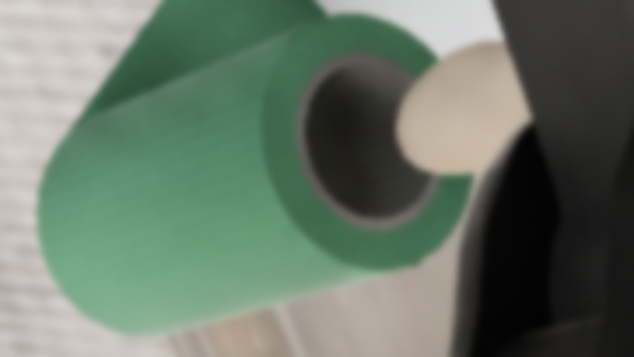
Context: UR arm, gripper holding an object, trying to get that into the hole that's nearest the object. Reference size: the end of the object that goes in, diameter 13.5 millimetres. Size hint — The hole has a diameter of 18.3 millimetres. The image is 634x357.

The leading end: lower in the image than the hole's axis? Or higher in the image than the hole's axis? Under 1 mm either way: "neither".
lower

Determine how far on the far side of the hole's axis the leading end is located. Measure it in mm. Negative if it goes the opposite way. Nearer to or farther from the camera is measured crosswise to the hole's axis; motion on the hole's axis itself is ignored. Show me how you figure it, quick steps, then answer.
Leading end at [411, 143], hole at [371, 140]
Gap along the axis ≈ 9.0 mm
Pushed straight in, it lands at [365, 159]
Its miss has a component of 11.6 px toward the camera
Scale that way ≈ 6.99 px/mm
Offset = 11.6 / 6.99 = 1.7 mm
Answer: -1.7

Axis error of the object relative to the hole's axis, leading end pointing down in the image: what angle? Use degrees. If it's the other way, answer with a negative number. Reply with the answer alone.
7

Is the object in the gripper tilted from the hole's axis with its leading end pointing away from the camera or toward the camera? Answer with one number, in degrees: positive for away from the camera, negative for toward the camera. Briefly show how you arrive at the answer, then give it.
Leading end at [411, 143]
10 mm back along its center line: [475, 109]
If it were straight, that would be at [466, 124]
The difference has a component of 15.5 px away from the camera
At about 7.04 px/mm, that's 15.5 / 7.04 = 2.2 mm
Its rear end leans asin(2.2 / 10) = 13° that way, so its leading end points toward the camera
Answer: -13
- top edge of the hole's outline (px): [346, 65]
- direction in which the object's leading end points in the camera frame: [-0.75, 0.43, 0.50]
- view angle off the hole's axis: 37°
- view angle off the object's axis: 51°
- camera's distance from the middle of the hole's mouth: 25.7 cm
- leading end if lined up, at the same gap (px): [417, 124]
